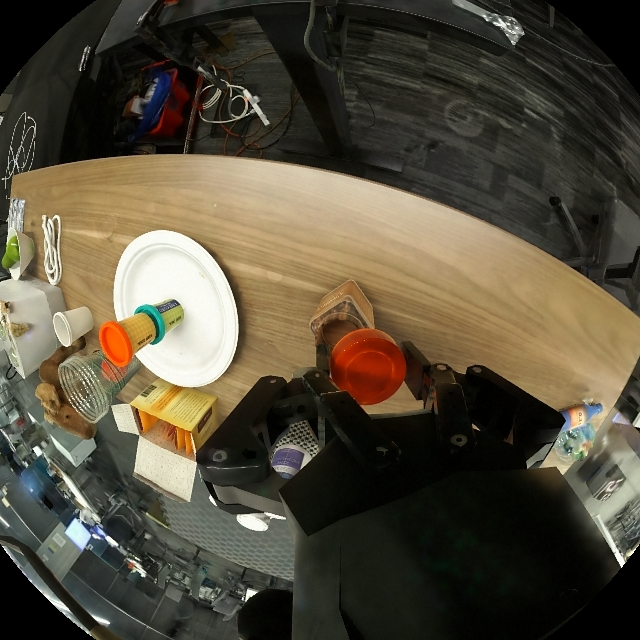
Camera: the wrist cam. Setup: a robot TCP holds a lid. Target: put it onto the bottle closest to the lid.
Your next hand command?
Swing the lid's tail end 9° to the left and 4° away from the viewer, pivoting on its leading end. Shift the lid 18.6 mm to the left and 2.5 mm away from the viewer. Then push it straight on.

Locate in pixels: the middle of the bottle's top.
[339, 342]

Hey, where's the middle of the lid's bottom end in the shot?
[365, 362]

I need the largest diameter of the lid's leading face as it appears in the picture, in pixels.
71 px

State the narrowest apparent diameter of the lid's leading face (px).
63 px

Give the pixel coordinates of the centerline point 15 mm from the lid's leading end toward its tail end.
[369, 373]

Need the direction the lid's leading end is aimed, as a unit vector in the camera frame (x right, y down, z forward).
[-0.02, -0.27, 0.96]

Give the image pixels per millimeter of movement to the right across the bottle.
1.4

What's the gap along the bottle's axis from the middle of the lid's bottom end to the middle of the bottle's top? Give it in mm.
32.8 mm

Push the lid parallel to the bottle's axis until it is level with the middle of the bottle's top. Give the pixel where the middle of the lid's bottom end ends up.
[365, 341]

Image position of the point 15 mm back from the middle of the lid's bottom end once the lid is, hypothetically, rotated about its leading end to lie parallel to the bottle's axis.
[365, 374]
